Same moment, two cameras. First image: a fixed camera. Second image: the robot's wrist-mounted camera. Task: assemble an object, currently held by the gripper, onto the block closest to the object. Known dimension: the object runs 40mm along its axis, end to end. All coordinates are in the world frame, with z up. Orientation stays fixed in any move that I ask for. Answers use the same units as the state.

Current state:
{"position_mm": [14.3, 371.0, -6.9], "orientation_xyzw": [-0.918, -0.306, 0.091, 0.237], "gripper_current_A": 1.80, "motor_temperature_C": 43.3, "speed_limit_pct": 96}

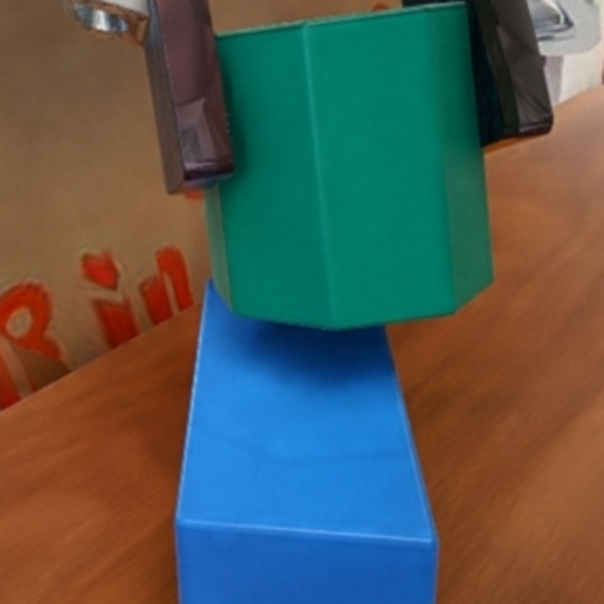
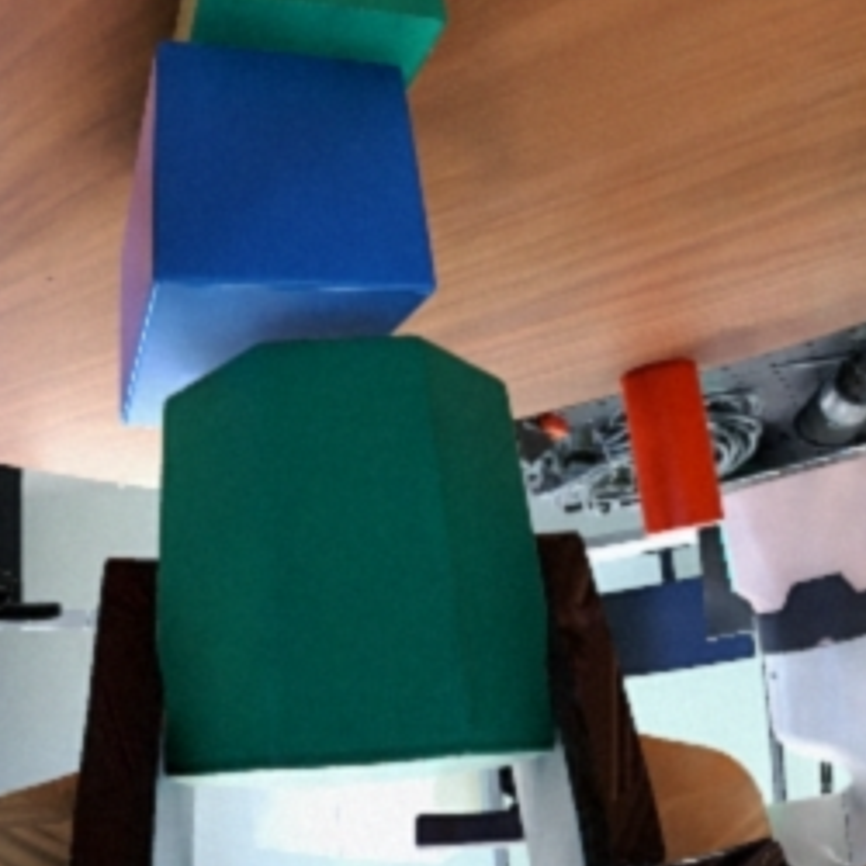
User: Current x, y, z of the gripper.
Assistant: [14.3, 371.0, -6.9]

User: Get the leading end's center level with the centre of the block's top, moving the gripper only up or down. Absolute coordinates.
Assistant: [14.3, 371.0, -15.6]
